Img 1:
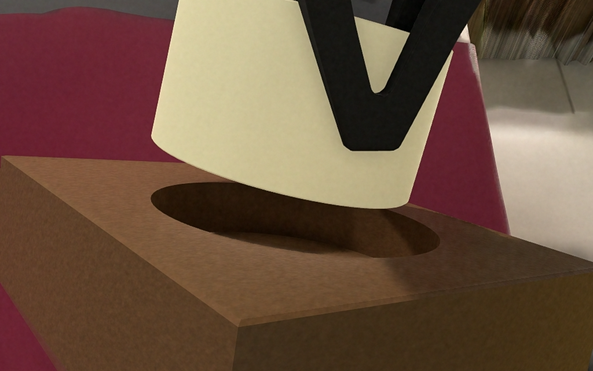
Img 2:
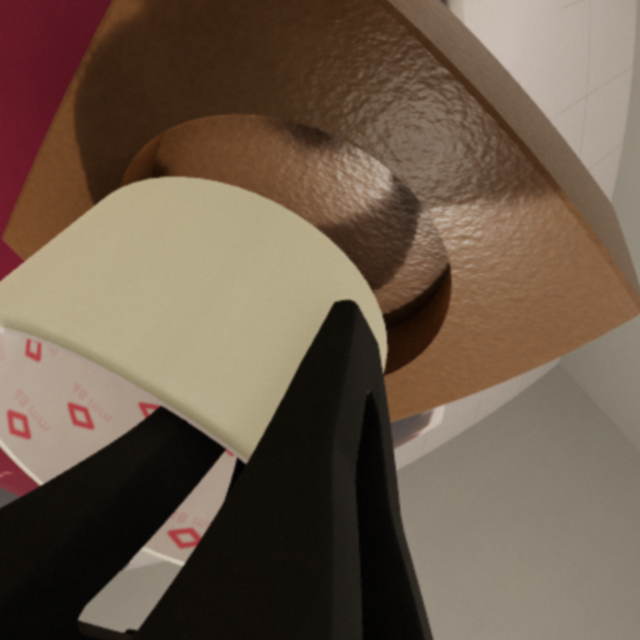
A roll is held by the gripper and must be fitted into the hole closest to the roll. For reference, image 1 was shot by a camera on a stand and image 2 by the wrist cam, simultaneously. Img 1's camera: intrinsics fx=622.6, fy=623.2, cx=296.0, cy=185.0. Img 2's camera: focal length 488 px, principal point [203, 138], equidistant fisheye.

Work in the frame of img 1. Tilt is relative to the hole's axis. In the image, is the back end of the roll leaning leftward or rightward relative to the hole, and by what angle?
Rightward, 6°
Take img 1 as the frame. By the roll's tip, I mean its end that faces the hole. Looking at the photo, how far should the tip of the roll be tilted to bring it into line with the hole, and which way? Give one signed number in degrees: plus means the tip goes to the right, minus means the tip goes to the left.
6°
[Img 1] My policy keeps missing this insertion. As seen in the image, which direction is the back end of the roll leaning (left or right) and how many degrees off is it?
Right, 6 degrees
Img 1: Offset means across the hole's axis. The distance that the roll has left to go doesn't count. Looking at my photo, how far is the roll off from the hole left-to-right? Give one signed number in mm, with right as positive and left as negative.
-6.9 mm
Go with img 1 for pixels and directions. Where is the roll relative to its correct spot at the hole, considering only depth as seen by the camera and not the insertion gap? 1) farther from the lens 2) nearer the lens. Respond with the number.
1
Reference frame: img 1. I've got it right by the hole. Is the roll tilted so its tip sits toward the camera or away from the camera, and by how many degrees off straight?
Tip away from the camera, 3°
